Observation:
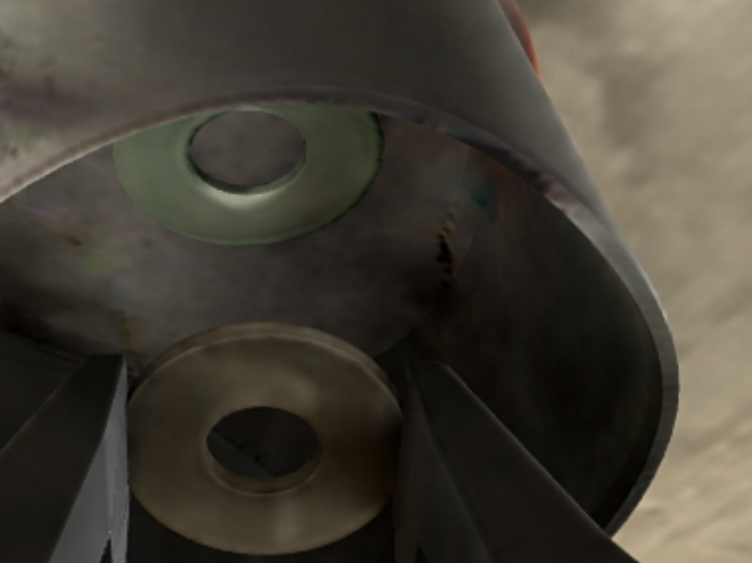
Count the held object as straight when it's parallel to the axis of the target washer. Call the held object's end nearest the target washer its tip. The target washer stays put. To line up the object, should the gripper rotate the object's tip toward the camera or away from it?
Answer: Rotate the tip 13° toward the camera.
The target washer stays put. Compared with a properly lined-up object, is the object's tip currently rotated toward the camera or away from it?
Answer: The tip is rotated 13° away from the camera.
